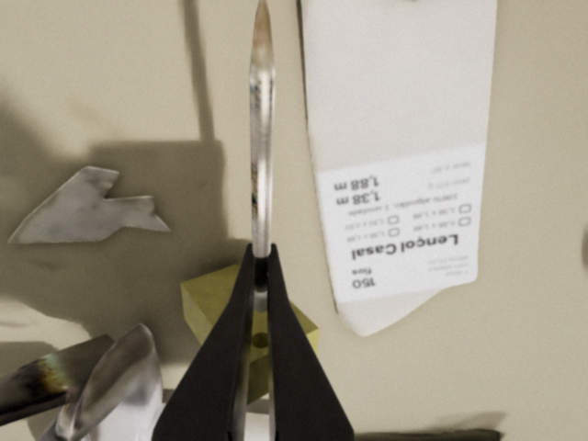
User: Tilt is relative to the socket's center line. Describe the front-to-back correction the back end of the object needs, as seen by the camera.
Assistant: Leaning away from the camera
